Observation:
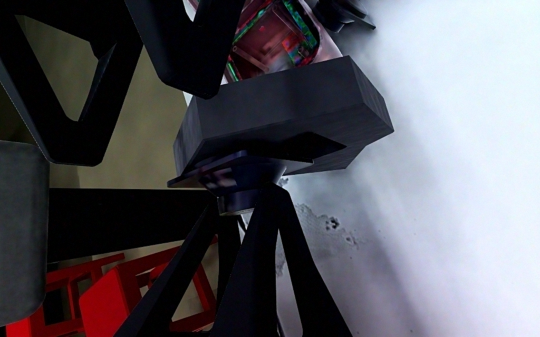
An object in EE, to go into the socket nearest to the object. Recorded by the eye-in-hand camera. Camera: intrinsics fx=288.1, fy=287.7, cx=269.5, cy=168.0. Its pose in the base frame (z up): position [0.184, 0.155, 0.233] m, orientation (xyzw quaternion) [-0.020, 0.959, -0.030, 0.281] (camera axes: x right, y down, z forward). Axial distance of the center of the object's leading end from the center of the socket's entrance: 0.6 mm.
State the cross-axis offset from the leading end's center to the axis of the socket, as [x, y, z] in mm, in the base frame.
[-12.1, -4.0, -22.7]

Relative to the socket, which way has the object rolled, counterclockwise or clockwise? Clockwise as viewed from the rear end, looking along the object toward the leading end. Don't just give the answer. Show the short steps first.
Across its leading end, its midline runs from [210, 173] to [278, 146]
Matched to the socket, that would run from [207, 173] to [280, 147]
So it's rolled about 5° counterclockwise
Answer: counterclockwise

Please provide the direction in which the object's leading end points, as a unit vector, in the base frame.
[0.28, -0.96, -0.01]

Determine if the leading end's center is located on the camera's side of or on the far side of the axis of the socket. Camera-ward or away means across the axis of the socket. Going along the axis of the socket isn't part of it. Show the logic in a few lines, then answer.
Leading end at [240, 161], socket at [285, 157]
Gap along the axis ≈ 0.6 mm
Pushed straight in, it lands at [240, 160]
Its miss has a component of 6.2 px towards the camera
Scale that way ≈ 0.49 px/mm
Offset = 6.2 / 0.49 = 12.7 mm
Answer: camera's side

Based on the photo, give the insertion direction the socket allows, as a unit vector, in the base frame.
[0.31, -0.95, 0.00]

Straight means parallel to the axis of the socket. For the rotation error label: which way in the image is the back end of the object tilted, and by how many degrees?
Left, 2°

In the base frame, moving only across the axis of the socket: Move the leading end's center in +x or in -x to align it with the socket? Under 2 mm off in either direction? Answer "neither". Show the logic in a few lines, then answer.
Move right ≈ 22.8 mm, along [-0.81, -0.27, -0.52]
Move away from the camera ≈ 12.8 mm, along [0.49, 0.16, -0.85]
x: 22.8 × -0.81 + 12.8 × 0.49 = -12.2 mm
Answer: -x
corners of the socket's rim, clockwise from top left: [214, 168], [307, 130], [348, 146], [271, 173]
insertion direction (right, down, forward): [-0.21, -0.95, 0.21]
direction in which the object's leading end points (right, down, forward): [-0.18, -0.96, 0.20]
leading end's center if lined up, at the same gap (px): [285, 158]
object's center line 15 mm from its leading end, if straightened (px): [246, 191]
